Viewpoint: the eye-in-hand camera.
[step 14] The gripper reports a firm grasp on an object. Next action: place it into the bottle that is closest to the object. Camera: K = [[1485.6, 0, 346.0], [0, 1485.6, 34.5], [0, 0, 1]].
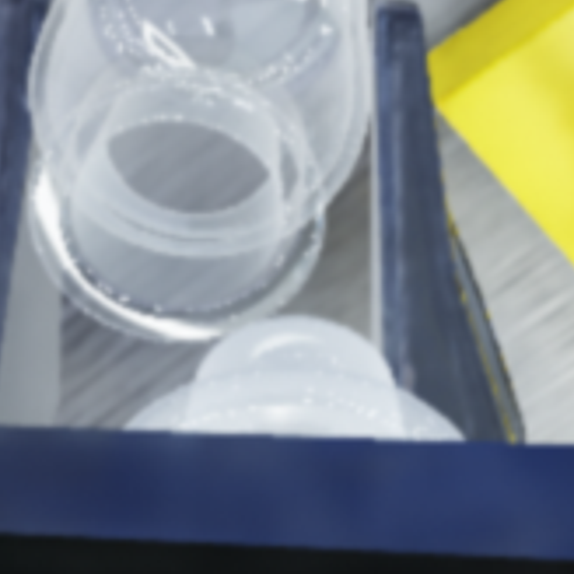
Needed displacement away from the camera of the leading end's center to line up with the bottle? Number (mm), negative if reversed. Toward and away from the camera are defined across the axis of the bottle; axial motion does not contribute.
-11

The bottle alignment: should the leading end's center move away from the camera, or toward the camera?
toward

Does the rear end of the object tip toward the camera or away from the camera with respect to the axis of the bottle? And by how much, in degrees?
2.5° away

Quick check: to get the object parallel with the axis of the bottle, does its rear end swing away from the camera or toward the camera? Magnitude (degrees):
2.5° toward

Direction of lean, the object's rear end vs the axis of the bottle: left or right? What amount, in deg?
0.5° right

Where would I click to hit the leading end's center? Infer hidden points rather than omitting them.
(294, 400)

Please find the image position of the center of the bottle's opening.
(175, 219)

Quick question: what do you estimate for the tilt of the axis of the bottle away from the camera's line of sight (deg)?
29.5

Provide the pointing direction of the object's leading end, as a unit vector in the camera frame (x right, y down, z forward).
[-0.01, -0.41, 0.91]

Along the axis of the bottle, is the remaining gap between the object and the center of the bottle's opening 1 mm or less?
no

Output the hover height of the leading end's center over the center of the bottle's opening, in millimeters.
16

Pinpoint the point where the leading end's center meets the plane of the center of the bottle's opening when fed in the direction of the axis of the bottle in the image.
(297, 318)

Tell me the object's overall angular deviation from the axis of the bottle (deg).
2.6
